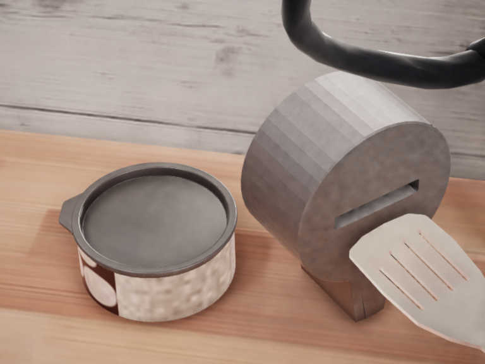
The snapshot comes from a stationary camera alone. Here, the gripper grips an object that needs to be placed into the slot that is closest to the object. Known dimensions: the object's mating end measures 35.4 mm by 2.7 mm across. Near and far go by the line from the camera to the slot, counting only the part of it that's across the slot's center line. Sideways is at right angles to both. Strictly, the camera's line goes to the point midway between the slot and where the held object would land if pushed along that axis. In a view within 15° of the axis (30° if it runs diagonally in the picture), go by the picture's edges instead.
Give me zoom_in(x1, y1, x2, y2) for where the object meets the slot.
zoom_in(205, 60, 485, 340)
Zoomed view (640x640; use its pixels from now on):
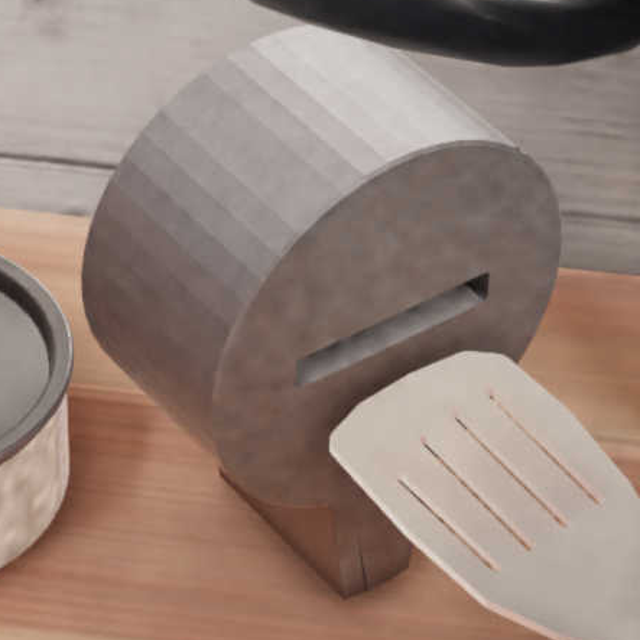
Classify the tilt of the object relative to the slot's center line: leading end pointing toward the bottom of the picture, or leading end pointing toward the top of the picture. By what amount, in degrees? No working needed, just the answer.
1.7° up
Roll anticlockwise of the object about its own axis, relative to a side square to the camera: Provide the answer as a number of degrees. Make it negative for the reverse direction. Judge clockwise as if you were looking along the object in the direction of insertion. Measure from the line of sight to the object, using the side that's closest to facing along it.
-27.5
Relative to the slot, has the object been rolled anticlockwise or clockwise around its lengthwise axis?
anticlockwise
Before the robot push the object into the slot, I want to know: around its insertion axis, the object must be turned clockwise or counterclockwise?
Clockwise
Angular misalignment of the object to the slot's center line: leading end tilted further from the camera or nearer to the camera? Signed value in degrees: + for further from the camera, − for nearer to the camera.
-2.7
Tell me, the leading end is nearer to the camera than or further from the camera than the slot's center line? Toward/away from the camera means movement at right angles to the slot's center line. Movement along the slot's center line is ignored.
further
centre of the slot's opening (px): [393, 330]
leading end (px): [398, 383]
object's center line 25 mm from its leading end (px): [494, 477]
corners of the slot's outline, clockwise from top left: [295, 360], [489, 270], [487, 301], [294, 391]
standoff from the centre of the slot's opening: 4.9 mm
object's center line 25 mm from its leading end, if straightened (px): [494, 471]
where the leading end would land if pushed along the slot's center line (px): [379, 367]
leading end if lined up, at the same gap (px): [411, 346]
